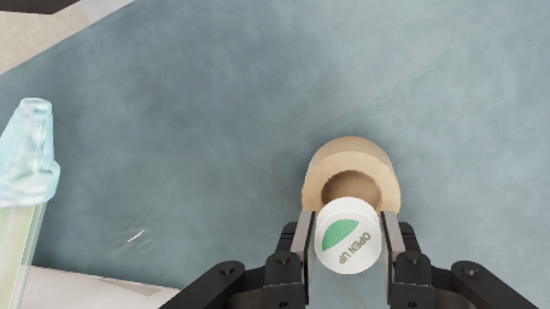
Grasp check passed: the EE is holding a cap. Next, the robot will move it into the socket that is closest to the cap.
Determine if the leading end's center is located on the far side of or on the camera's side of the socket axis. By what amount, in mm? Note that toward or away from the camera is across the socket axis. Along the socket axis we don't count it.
6 mm to the far side
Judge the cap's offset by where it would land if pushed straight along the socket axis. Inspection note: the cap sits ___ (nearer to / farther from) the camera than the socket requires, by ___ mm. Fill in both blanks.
Farther from, 6 mm
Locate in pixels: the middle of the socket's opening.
(351, 200)
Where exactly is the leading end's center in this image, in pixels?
(347, 228)
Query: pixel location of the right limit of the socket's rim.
(382, 199)
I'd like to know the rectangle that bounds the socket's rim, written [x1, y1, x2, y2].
[320, 170, 382, 229]
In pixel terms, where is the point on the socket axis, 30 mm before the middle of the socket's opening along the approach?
(351, 228)
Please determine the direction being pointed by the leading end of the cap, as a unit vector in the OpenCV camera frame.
[-0.01, -0.14, 0.99]
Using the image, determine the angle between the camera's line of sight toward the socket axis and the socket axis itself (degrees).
23
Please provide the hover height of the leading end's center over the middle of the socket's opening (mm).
18
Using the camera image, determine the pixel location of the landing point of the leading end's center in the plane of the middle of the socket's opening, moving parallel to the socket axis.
(347, 211)
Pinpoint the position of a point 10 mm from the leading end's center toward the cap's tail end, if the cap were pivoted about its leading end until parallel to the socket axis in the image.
(348, 238)
